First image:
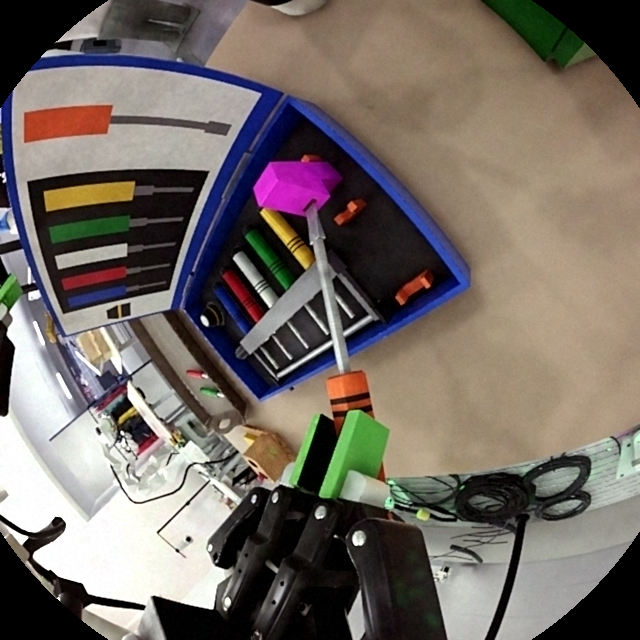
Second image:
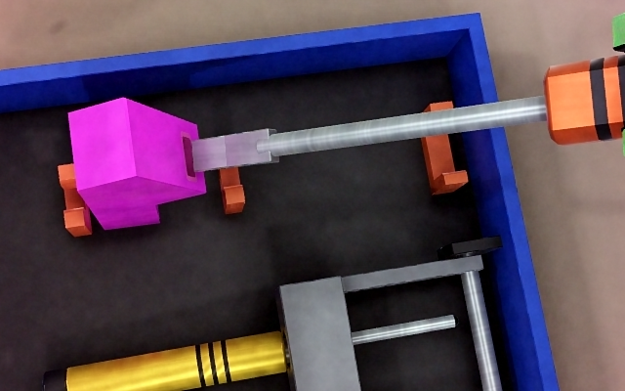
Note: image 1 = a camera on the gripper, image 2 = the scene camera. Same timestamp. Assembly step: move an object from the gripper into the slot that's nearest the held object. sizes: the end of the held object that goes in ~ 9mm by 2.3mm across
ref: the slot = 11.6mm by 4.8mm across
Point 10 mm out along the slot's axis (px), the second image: (220, 148)

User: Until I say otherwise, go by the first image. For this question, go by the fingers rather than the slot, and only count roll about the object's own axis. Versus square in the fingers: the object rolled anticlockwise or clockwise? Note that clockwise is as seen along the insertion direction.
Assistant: Anticlockwise
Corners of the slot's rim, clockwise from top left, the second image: (181, 135), (190, 138), (195, 177), (187, 175)
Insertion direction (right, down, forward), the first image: [-0.34, -0.89, 0.29]
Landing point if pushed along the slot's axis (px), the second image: (188, 157)
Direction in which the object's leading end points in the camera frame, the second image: [-0.89, 0.09, 0.44]
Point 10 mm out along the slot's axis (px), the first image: (315, 216)
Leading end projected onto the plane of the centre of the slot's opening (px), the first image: (309, 205)
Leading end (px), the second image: (193, 156)
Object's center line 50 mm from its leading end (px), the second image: (355, 134)
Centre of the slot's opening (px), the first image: (310, 205)
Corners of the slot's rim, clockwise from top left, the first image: (312, 198), (318, 200), (307, 212), (301, 211)

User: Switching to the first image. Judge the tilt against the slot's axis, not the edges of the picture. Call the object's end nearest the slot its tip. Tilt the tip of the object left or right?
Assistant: Left

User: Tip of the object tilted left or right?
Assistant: Right

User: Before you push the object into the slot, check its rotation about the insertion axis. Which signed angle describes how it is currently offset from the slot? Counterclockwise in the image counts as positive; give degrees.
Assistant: +5°

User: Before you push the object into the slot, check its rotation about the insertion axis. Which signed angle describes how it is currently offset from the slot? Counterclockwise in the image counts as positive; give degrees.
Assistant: +5°
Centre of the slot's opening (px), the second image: (188, 156)
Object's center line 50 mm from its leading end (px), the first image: (325, 279)
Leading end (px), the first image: (310, 207)

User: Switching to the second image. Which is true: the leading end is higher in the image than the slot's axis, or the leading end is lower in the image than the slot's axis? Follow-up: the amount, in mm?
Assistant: Lower, 0.2 mm

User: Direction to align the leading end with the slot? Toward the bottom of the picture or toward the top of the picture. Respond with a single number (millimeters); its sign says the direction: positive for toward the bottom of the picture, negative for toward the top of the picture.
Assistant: -0.2
